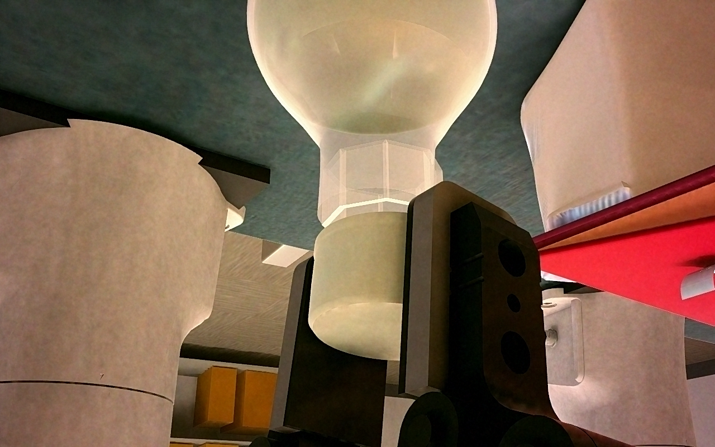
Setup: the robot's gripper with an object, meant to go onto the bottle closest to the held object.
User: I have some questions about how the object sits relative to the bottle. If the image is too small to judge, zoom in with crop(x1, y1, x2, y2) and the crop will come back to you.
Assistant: crop(250, 150, 510, 410)
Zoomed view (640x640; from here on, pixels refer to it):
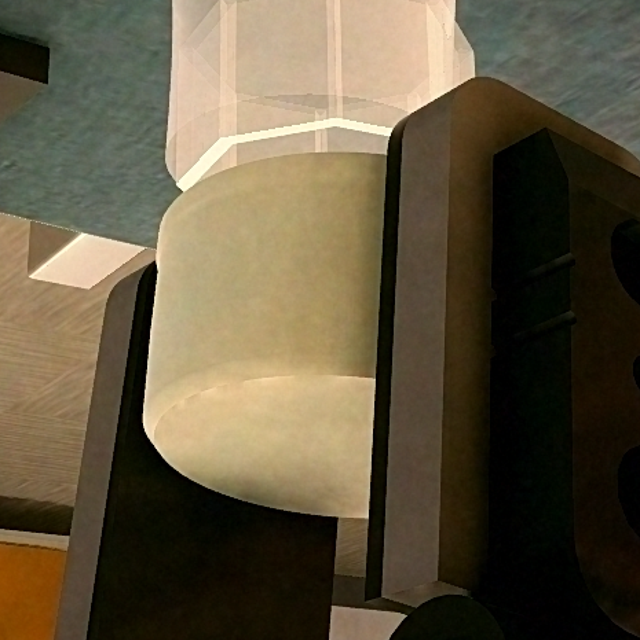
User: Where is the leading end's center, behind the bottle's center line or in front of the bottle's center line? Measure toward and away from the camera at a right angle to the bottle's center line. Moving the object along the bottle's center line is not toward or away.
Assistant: In front
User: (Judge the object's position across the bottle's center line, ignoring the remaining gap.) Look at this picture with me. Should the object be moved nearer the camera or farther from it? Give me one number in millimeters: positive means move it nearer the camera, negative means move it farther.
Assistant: -6.8 mm
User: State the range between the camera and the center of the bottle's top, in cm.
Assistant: 14.6 cm
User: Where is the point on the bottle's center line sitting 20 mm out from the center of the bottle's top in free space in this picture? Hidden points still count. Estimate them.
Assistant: (333,409)
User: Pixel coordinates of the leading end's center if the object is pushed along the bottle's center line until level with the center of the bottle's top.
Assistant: (352,151)
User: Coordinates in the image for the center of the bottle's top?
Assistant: (328,185)
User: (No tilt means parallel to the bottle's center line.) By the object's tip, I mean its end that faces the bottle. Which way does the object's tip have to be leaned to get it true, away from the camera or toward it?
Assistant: Toward
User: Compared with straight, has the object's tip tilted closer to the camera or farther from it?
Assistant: Farther from the camera.
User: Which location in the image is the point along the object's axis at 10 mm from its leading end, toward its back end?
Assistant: (348,368)
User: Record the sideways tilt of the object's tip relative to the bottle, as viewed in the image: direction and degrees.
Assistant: Right, 4°
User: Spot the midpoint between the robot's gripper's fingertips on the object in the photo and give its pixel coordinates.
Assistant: (364,292)
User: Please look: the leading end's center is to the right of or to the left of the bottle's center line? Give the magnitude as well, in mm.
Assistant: 2.0 mm right
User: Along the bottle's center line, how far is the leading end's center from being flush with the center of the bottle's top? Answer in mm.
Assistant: 9.2 mm
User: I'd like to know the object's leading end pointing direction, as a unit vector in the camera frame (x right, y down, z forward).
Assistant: [0.08, -0.86, 0.50]
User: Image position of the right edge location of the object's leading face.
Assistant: (553,263)
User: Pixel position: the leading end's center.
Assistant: (354,254)
